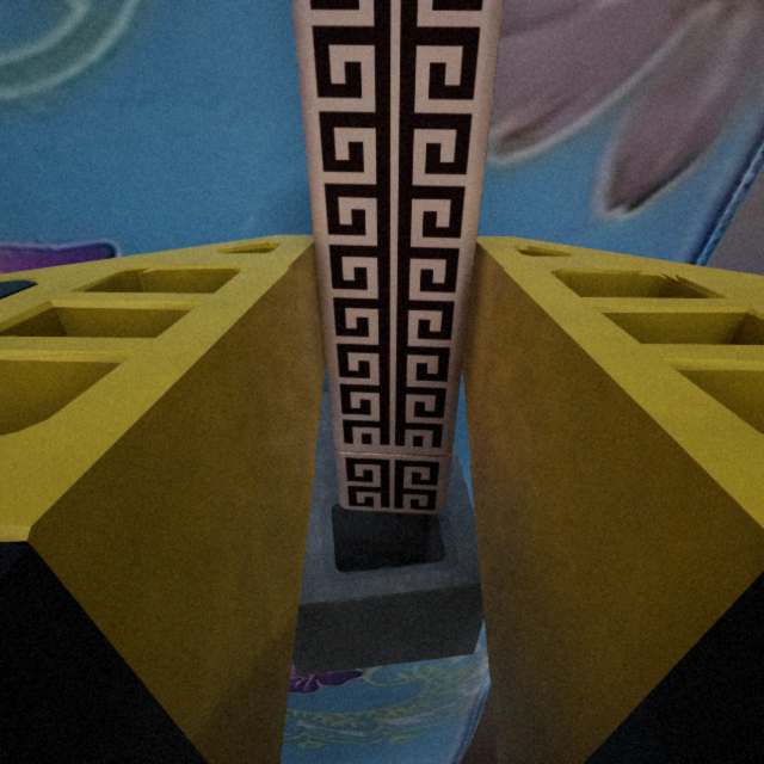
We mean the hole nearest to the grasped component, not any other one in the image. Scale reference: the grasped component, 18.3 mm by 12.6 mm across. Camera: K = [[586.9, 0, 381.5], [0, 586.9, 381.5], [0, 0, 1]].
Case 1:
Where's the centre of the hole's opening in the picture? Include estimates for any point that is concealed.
(386,531)
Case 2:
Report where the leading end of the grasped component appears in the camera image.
(392,486)
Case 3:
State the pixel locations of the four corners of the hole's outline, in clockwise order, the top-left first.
(330,503), (432,493), (447,561), (335,573)
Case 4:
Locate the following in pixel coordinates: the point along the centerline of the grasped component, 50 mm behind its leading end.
(394,234)
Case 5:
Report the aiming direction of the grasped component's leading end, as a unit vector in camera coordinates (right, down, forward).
[0.01, 0.73, 0.68]
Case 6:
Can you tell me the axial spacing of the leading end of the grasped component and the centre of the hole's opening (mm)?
18.4 mm
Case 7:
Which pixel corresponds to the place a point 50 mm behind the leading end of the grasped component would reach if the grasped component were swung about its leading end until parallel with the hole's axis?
(400,238)
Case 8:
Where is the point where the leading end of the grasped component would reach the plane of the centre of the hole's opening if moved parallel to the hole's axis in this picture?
(390,541)
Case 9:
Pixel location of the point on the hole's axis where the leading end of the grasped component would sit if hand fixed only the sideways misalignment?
(388,476)
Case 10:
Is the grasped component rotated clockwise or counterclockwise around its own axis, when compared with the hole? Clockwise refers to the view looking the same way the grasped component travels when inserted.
Clockwise
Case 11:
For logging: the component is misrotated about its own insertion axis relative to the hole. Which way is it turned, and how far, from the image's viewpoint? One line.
clockwise 11 degrees
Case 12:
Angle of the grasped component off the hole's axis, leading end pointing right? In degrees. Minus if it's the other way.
1
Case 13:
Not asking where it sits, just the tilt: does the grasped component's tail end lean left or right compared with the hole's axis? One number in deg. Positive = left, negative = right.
1
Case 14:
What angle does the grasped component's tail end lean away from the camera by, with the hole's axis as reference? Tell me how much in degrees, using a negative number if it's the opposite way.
1
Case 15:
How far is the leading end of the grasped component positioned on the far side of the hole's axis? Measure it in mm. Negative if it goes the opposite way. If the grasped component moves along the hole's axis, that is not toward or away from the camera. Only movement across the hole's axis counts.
-2.3
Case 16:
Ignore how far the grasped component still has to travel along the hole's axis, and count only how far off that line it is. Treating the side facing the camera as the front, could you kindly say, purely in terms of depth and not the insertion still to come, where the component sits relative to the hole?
In front of it
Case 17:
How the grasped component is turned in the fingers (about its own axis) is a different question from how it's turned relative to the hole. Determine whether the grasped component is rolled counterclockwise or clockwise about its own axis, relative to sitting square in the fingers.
Clockwise
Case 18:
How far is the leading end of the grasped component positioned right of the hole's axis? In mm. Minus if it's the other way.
0.8
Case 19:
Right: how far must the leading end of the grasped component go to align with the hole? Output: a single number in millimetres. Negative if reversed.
-0.8
